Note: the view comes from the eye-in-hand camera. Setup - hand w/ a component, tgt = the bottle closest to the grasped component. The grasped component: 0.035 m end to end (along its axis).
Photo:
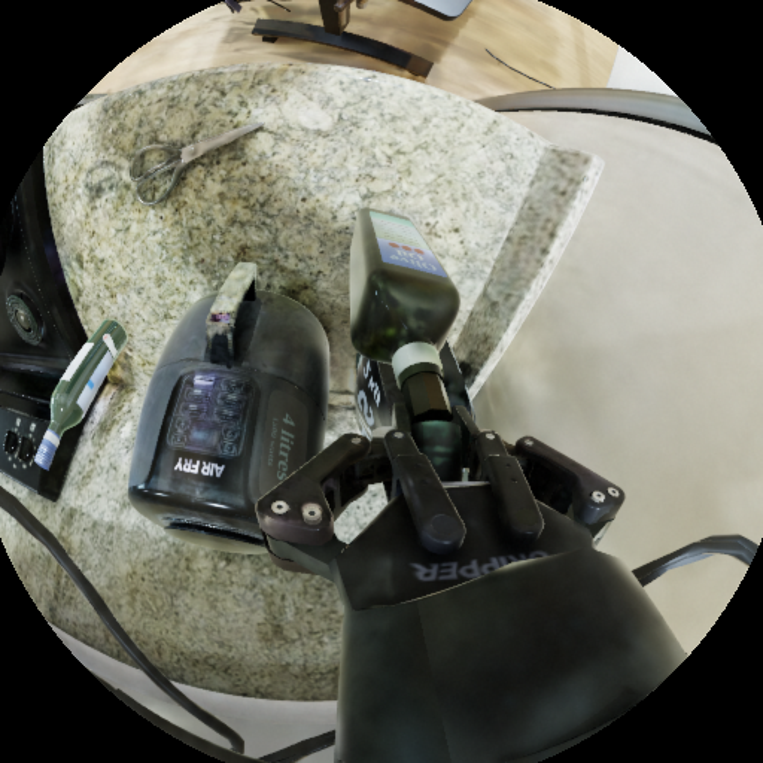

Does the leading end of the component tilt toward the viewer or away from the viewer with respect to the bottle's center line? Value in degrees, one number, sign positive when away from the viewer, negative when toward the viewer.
-14

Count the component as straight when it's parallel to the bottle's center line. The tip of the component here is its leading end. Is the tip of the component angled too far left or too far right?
Too far right

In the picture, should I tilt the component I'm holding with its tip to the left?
Yes

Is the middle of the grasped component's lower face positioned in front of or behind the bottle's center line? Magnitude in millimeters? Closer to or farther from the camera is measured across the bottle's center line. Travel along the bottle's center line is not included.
0.1 mm behind
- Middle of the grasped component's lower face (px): (432, 429)
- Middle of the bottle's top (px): (431, 421)
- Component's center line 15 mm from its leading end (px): (433, 456)
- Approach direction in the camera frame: [-0.10, -0.74, 0.67]
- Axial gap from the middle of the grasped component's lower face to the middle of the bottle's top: 4.8 mm
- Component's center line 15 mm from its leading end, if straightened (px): (438, 453)
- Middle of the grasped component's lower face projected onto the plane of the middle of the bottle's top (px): (430, 422)
